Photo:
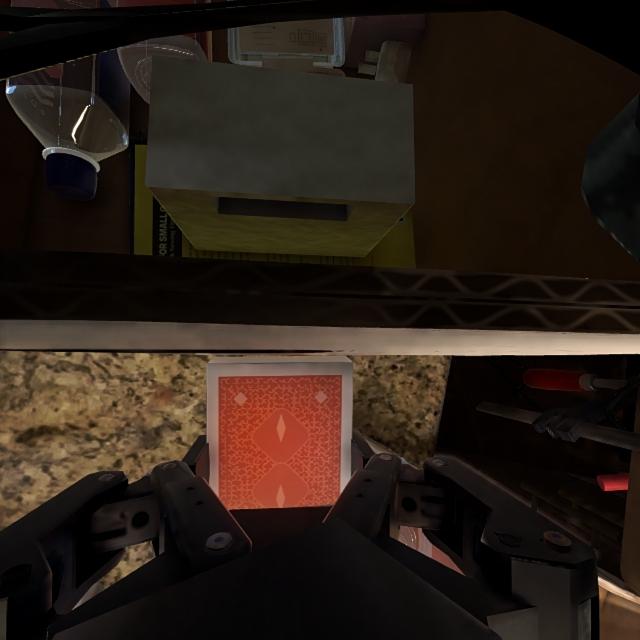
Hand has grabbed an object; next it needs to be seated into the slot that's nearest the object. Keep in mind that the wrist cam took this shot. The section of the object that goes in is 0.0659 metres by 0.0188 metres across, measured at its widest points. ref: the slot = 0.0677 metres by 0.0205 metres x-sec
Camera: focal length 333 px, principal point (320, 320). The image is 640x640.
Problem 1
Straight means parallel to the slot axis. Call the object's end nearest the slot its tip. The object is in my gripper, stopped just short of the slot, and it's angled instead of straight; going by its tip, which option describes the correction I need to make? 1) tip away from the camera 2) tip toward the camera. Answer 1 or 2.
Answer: 1
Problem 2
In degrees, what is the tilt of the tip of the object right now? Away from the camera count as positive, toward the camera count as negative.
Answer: -8.4°
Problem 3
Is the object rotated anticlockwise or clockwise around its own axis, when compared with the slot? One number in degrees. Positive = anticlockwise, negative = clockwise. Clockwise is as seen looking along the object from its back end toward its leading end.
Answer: 1.0
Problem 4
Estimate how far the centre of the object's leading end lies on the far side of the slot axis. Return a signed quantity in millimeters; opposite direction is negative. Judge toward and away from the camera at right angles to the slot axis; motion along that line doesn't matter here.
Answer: -1.6
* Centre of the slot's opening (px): (284, 209)
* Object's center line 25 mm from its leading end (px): (281, 411)
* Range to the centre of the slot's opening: 17.6 cm
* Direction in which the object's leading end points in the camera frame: [0.01, -1.00, -0.06]
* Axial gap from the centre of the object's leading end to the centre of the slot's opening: 74.1 mm
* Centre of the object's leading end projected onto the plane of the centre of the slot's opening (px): (284, 208)
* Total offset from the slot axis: 1.6 mm
